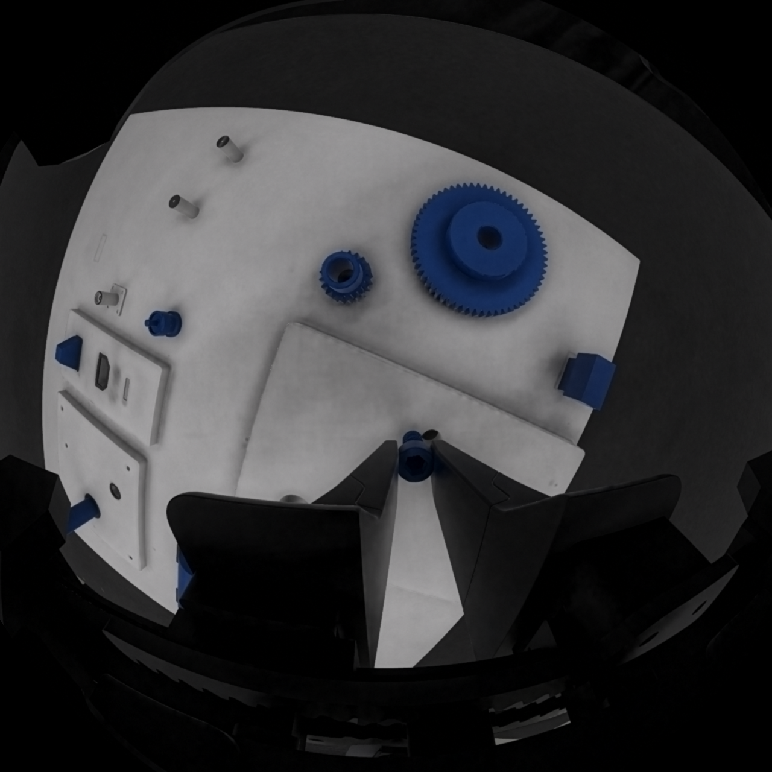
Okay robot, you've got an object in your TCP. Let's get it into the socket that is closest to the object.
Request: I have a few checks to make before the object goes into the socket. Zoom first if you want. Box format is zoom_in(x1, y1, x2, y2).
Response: zoom_in(360, 380, 460, 480)
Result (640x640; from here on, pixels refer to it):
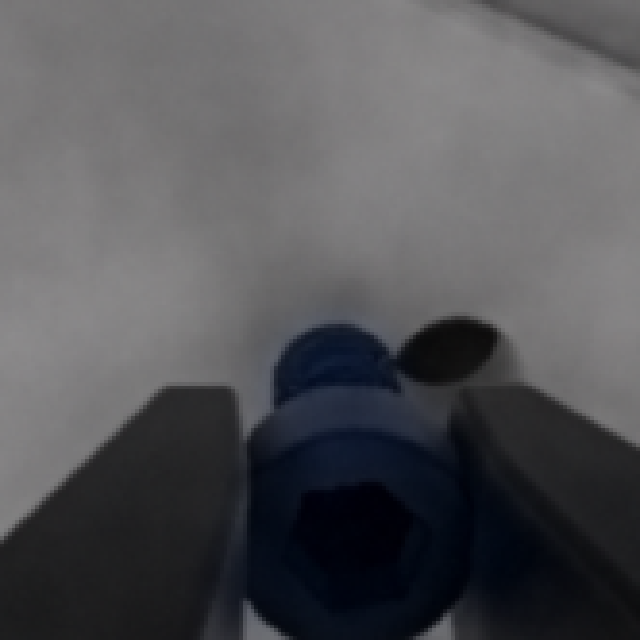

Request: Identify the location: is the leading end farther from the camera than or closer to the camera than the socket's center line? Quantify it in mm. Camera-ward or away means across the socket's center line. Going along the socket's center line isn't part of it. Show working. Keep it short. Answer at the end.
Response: Leading end at (334, 382), socket at (457, 384)
Gap along the axis ≈ 2.8 mm
Pushed straight in, it lands at (333, 369)
Its miss has a component of 43.5 px closer to the camera
Scale that way ≈ 14.39 px/mm
Offset = 43.5 / 14.39 = 3.0 mm
Answer: 3.0 mm closer

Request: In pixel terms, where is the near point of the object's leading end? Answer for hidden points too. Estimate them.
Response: (320, 322)

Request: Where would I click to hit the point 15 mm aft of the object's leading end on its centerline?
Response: (344, 460)

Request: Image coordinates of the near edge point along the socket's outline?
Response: (443, 320)

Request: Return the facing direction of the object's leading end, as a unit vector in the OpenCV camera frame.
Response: [0.04, -0.13, 0.99]

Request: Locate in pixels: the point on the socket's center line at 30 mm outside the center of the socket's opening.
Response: (513, 558)
